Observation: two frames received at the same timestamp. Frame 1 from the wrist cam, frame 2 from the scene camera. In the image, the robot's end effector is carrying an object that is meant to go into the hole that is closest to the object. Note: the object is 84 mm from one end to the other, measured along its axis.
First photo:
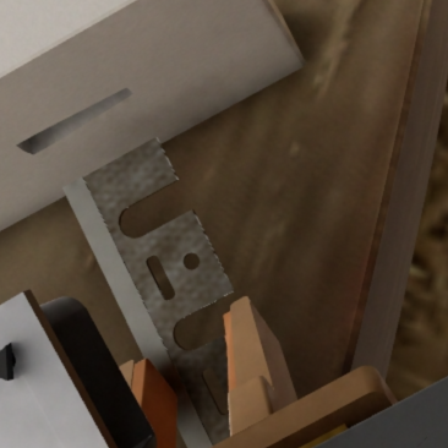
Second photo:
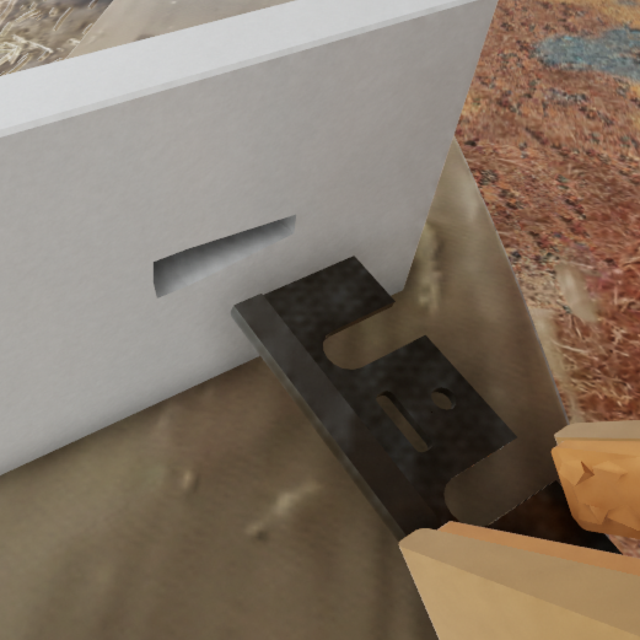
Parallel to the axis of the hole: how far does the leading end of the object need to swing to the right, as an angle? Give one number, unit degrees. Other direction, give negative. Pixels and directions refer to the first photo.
5

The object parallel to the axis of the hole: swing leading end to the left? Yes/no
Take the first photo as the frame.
no

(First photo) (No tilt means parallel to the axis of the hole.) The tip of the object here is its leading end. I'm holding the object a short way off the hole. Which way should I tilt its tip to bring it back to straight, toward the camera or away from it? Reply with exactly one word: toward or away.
away

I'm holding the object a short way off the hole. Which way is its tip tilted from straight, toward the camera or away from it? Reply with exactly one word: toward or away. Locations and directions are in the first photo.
toward

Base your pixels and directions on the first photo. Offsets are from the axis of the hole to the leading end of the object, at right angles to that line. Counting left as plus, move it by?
3.6 mm

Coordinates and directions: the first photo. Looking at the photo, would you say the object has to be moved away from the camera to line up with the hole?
Yes
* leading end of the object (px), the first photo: [109, 163]
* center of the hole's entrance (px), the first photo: [76, 121]
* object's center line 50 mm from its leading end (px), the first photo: [208, 364]
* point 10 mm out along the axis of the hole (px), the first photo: [90, 157]
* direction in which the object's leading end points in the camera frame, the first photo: [-0.46, -0.88, 0.13]
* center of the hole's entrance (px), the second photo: [227, 252]
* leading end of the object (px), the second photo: [293, 284]
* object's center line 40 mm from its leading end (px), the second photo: [460, 487]
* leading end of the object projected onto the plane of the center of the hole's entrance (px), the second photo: [246, 242]
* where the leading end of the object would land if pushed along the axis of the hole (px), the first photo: [90, 112]
